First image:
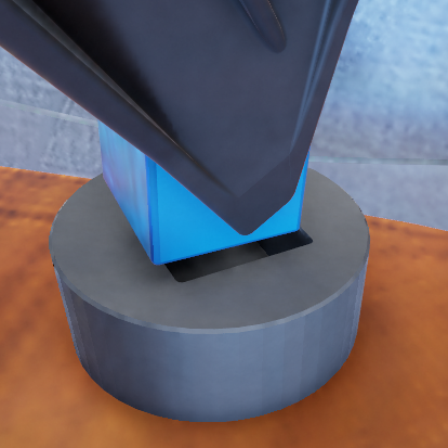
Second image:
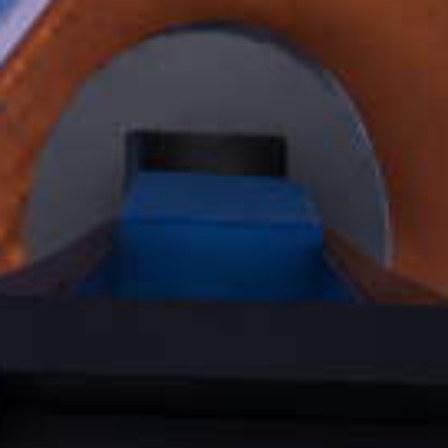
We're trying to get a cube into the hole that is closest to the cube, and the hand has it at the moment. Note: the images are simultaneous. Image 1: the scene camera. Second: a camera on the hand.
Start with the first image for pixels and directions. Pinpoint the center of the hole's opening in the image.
(218, 223)

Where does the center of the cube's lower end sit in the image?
(201, 204)

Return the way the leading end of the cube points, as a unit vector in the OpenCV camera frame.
[-0.19, 0.71, 0.68]

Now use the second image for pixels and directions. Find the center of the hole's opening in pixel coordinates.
(203, 226)

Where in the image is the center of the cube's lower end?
(215, 273)

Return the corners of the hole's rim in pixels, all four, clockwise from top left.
(125, 129), (286, 135), (287, 330), (117, 321)

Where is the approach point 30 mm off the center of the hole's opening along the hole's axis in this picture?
(182, 288)

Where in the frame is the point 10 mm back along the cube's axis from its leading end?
(215, 293)

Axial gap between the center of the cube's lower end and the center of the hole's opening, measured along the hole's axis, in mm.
8 mm

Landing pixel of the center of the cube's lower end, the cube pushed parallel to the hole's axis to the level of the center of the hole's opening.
(219, 257)

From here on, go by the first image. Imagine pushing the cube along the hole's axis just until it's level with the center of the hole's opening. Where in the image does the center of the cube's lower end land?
(203, 236)

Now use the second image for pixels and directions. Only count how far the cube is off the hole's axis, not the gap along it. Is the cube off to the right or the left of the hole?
It's off to the right.

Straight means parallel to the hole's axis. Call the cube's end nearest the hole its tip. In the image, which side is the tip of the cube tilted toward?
Left

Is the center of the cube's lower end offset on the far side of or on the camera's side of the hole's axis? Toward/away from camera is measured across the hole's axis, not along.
Far side

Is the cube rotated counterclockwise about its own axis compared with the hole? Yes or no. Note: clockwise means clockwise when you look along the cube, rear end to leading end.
No

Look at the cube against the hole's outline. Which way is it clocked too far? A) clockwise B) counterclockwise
A

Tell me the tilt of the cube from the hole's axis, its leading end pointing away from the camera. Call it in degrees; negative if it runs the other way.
2

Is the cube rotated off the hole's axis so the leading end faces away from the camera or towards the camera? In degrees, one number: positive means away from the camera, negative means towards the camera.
2
